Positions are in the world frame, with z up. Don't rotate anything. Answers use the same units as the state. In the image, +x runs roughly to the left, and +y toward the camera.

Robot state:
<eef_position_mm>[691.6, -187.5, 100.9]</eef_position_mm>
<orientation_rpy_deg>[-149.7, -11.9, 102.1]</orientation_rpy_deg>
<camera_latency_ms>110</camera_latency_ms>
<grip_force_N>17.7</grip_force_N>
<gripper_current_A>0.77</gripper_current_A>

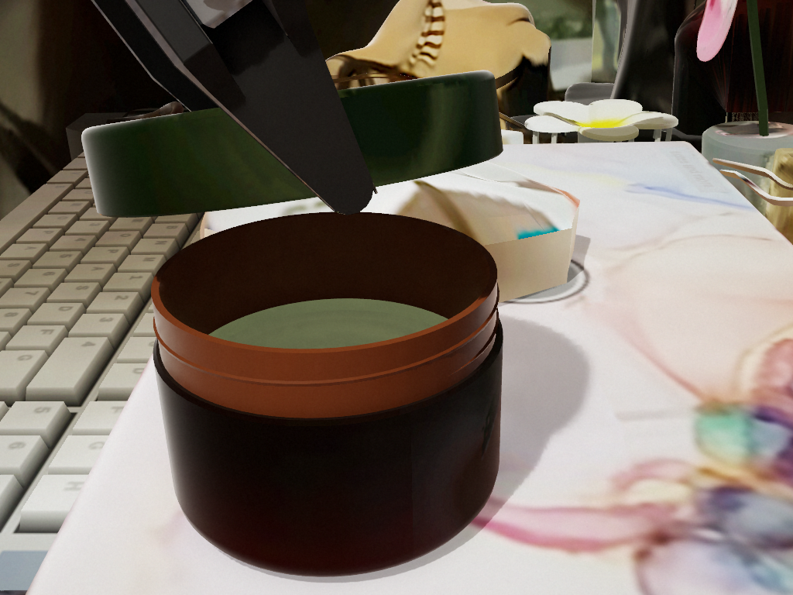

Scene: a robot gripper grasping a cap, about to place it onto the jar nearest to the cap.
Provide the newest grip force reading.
17.7 N
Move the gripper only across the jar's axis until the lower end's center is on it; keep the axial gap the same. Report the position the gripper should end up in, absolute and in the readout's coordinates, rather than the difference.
[688.3, -188.4, 100.9]
